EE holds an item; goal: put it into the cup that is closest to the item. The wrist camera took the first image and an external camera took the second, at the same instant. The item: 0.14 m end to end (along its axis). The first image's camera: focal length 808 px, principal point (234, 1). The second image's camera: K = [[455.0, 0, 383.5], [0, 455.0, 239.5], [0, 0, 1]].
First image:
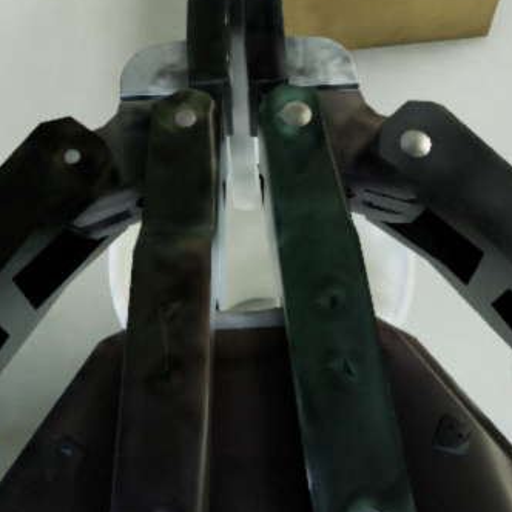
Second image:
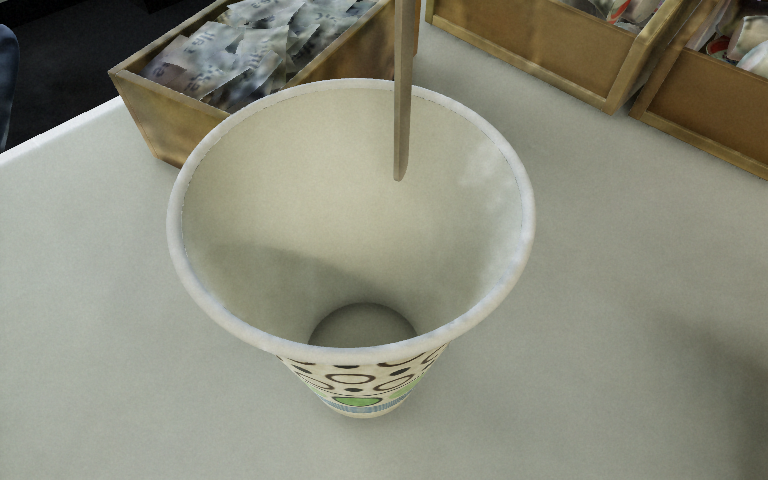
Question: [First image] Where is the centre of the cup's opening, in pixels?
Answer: (260, 245)
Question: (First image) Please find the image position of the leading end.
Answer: (245, 208)
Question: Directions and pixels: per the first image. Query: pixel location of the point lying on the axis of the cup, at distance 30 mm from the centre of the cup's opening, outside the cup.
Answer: (259, 196)
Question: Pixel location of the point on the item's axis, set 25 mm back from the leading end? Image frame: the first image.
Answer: (243, 167)
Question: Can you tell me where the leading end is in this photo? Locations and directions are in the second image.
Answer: (400, 177)
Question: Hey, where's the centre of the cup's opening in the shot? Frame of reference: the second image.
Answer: (353, 185)
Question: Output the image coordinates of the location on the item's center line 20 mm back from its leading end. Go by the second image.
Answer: (402, 107)
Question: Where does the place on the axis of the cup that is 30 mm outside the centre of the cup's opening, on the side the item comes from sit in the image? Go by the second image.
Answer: (346, 76)
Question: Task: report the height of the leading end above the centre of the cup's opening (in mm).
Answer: 2.7 mm
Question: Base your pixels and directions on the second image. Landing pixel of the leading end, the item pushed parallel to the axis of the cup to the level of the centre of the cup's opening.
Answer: (400, 185)
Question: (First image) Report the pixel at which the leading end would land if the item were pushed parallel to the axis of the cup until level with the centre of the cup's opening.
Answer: (245, 212)
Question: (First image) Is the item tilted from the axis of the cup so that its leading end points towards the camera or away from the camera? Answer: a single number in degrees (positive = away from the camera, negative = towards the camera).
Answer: 1
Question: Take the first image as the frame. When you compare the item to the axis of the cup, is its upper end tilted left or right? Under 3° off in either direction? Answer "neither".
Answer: neither
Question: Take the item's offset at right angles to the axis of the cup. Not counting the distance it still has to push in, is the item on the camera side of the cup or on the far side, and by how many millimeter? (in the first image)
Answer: On the far side, 10.5 mm.
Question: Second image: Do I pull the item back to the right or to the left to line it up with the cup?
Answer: left
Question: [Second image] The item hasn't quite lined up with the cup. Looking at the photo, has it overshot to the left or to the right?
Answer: It has overshot to the right.
